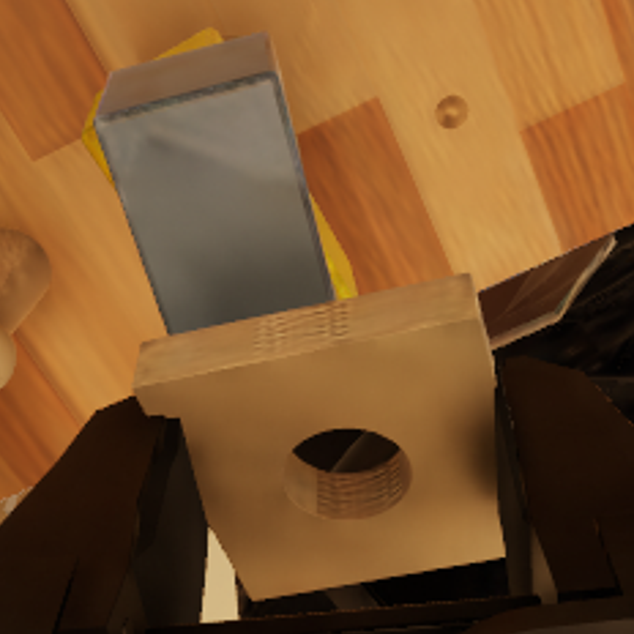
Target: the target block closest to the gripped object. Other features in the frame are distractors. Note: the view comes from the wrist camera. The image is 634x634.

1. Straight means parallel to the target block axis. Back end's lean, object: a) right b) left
b
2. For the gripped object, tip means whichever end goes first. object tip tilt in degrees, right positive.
6
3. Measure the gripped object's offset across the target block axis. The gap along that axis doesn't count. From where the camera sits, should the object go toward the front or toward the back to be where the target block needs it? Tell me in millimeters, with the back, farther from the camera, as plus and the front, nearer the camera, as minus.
-7 mm
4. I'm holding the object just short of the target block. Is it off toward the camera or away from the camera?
It's off away from the camera.
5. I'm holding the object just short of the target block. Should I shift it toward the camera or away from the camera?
I should shift it toward the camera.
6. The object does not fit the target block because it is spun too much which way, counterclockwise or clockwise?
counterclockwise
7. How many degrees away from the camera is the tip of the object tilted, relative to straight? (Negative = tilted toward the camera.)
-9°
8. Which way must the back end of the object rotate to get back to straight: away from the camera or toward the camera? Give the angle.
Toward the camera, 9°
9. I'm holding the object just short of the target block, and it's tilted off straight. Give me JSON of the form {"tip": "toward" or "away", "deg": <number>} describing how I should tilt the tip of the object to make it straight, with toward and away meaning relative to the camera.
{"tip": "away", "deg": 9}
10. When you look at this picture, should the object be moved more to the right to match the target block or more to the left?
left
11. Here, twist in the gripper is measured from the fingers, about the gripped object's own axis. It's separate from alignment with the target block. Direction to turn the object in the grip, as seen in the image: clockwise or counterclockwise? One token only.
clockwise
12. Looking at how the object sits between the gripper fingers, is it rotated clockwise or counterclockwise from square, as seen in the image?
Counterclockwise
